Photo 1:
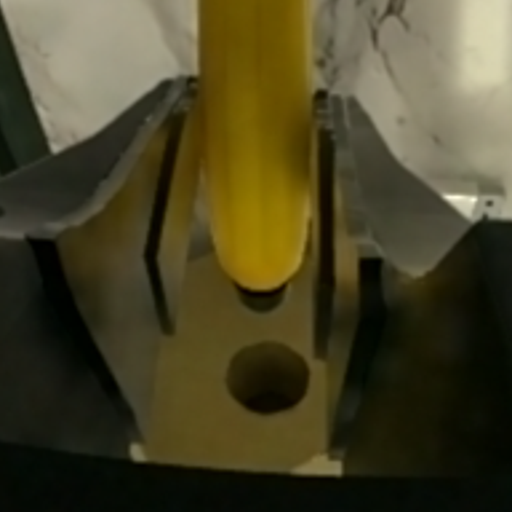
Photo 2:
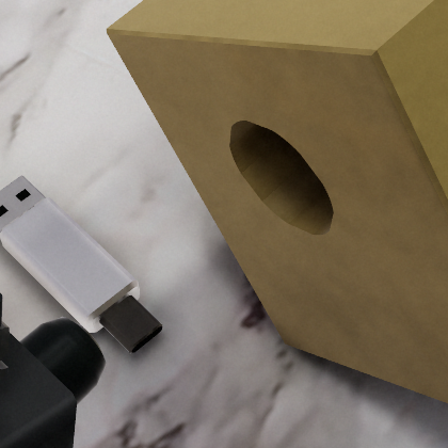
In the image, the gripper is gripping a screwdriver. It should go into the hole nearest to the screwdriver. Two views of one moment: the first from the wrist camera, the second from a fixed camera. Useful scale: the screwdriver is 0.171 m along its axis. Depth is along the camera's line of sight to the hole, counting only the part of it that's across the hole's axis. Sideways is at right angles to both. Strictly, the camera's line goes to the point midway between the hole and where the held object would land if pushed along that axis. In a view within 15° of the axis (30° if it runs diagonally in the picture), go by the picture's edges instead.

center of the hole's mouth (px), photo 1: (267, 376)
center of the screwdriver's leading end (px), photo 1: (262, 299)
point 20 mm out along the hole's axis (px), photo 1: (266, 337)
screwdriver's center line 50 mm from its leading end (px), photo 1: (256, 134)
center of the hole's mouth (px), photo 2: (280, 178)
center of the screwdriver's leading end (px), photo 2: (88, 337)
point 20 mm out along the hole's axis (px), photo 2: (191, 257)
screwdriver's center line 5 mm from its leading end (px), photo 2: (62, 360)
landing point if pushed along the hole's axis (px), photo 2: (281, 167)
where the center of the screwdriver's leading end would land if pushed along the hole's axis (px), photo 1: (265, 387)

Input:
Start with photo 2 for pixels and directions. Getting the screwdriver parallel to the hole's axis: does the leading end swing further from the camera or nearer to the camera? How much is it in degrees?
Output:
further, 1°

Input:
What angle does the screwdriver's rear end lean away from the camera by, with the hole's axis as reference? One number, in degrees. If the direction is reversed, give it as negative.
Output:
1

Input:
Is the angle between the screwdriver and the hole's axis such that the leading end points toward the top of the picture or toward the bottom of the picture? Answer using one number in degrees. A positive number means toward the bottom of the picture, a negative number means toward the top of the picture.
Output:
-1

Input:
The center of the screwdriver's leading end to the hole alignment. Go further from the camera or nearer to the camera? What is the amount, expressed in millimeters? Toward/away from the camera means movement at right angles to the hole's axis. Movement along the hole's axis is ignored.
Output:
further, 3.1 mm

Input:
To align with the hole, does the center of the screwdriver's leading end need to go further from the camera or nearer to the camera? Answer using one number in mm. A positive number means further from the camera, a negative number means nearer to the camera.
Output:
3.1

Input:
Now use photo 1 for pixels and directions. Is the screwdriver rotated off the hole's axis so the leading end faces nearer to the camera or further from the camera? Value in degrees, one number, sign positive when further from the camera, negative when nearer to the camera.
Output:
-1

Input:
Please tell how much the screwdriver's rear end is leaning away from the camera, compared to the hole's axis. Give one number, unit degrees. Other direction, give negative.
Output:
1

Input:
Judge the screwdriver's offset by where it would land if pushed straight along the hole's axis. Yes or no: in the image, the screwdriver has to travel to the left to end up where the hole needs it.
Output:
No

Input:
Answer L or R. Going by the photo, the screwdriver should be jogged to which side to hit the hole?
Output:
R
